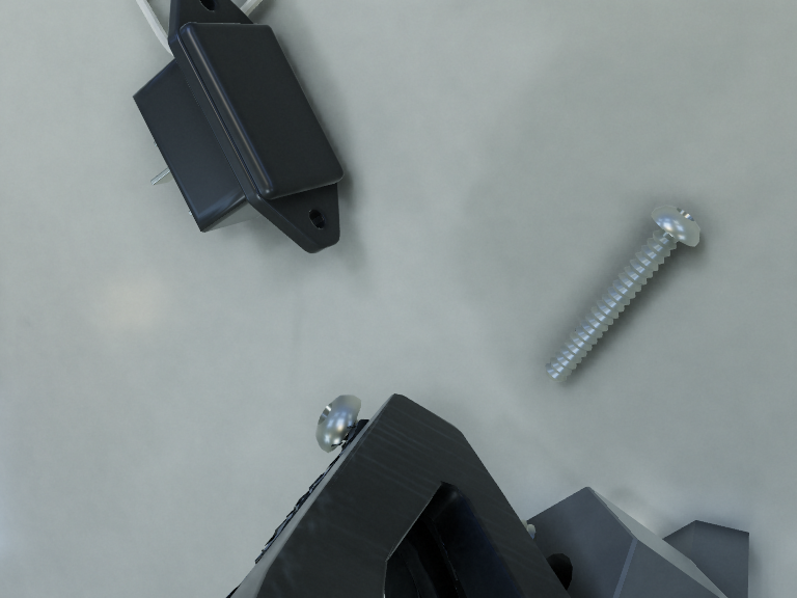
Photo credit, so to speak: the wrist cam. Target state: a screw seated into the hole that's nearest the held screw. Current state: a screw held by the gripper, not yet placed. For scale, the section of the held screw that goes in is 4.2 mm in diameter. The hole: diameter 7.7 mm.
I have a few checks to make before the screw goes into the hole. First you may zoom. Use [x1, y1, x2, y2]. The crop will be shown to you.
[430, 418, 610, 598]
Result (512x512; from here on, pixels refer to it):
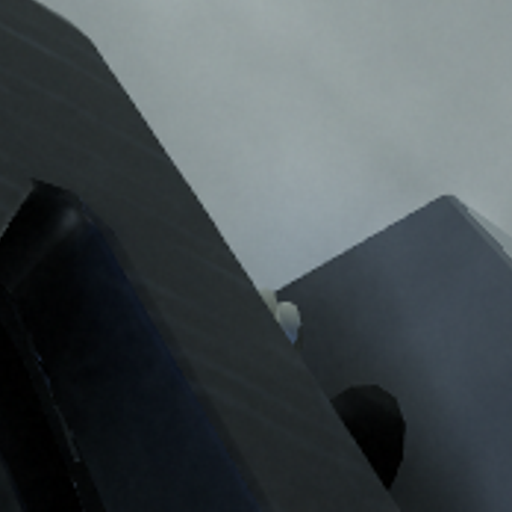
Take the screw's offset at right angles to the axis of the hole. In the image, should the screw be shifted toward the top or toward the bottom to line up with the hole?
Toward the bottom
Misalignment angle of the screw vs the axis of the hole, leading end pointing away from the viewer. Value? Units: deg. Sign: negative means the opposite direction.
-5
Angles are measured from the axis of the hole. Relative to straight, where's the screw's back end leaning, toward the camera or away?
It's leaning away from the camera.
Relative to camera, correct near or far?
Near
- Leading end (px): (286, 351)
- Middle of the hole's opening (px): (344, 460)
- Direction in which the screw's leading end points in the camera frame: [0.80, 0.54, 0.24]
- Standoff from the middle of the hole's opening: 3 mm
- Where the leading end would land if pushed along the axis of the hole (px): (335, 384)
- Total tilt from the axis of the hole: 6°
